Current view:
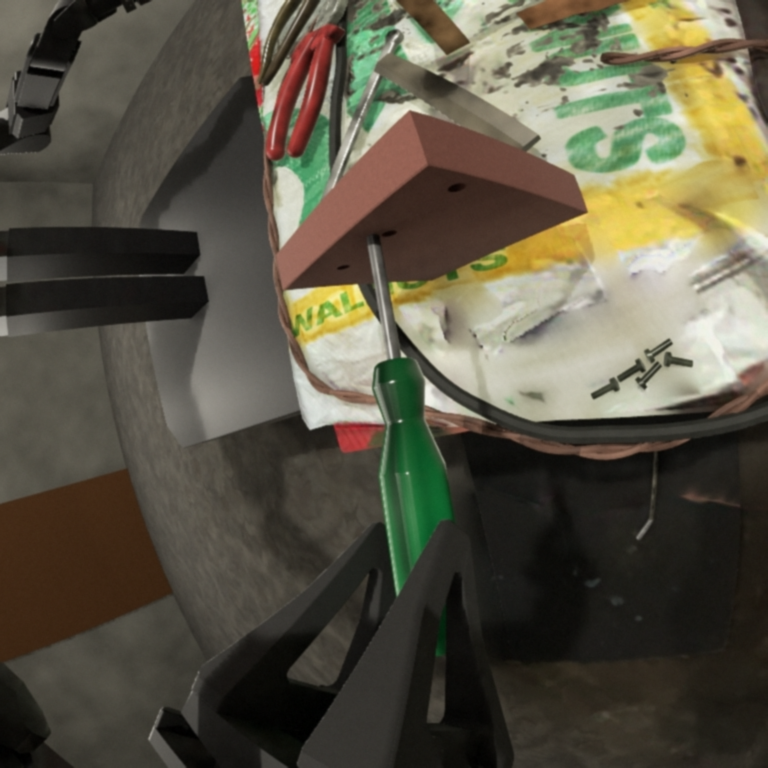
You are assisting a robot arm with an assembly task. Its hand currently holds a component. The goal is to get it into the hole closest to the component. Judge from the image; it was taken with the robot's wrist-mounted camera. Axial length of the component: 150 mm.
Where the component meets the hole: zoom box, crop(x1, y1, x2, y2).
crop(320, 220, 420, 320)
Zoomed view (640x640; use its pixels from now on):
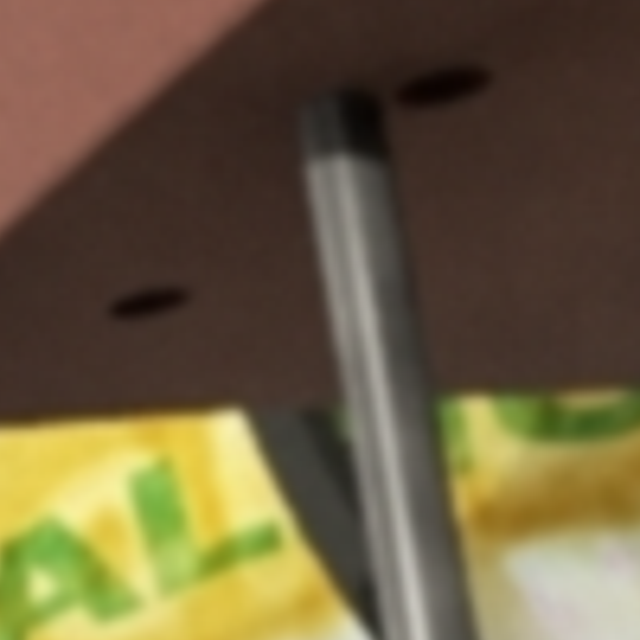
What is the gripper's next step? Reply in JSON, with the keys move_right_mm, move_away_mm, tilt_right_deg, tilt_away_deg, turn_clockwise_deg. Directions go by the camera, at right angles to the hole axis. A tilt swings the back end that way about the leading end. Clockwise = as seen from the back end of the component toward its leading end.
{"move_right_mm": 6.3, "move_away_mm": 2.3, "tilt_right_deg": 2, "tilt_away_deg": 11, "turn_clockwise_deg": 0}
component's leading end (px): (338, 106)
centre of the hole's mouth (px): (443, 87)
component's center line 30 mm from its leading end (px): (422, 573)
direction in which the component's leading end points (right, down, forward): [-0.16, -0.97, 0.16]
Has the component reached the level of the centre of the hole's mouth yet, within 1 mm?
yes
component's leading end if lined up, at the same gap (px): (445, 94)
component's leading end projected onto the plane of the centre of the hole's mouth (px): (336, 98)
